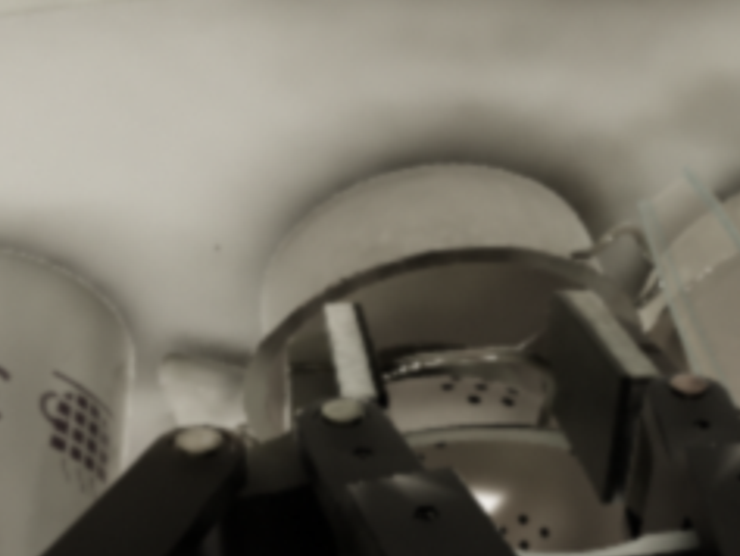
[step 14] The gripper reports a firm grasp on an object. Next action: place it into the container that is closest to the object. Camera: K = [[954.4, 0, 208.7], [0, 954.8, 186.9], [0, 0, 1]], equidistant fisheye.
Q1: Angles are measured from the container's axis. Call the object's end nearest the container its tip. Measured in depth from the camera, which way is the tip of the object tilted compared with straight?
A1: Away from the camera

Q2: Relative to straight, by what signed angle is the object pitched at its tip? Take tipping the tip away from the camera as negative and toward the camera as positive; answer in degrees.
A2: -3°

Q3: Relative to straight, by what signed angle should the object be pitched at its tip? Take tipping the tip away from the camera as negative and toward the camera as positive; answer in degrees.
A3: +3°

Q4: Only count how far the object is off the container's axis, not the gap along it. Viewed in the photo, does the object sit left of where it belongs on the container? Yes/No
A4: Yes

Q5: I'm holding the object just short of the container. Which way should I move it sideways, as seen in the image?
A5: Right.
